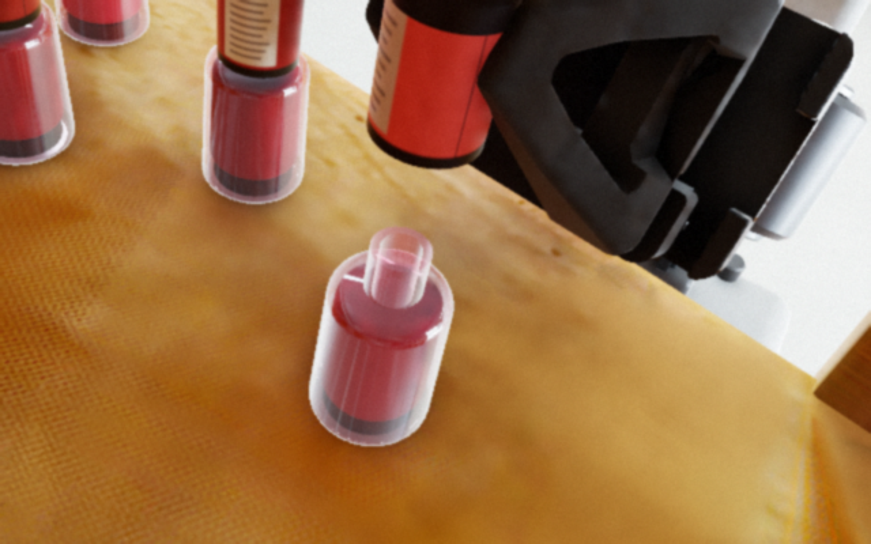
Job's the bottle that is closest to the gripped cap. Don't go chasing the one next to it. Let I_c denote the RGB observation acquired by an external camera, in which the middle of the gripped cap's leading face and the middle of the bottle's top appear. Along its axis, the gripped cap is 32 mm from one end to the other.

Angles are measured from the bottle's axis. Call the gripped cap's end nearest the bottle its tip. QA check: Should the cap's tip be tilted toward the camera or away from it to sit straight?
The tip should be tilted 2° away from the camera.
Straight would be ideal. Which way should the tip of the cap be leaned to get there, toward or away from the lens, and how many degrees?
Away from the lens, 2°
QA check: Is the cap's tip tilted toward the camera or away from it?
The tip is tilted 2° toward the camera.
